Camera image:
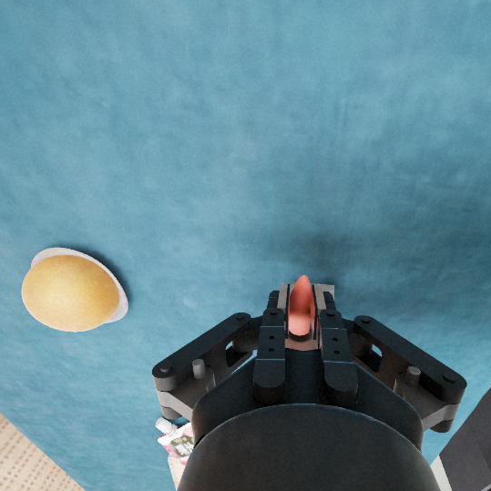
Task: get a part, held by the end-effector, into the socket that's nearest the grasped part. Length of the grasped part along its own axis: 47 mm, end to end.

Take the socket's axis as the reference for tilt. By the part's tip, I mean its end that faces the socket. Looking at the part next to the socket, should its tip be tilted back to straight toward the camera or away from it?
Its tip should be tilted back away from the camera.

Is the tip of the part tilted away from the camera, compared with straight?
No

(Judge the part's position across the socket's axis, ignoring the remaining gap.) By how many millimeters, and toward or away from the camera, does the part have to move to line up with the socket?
2.1 mm toward the camera.
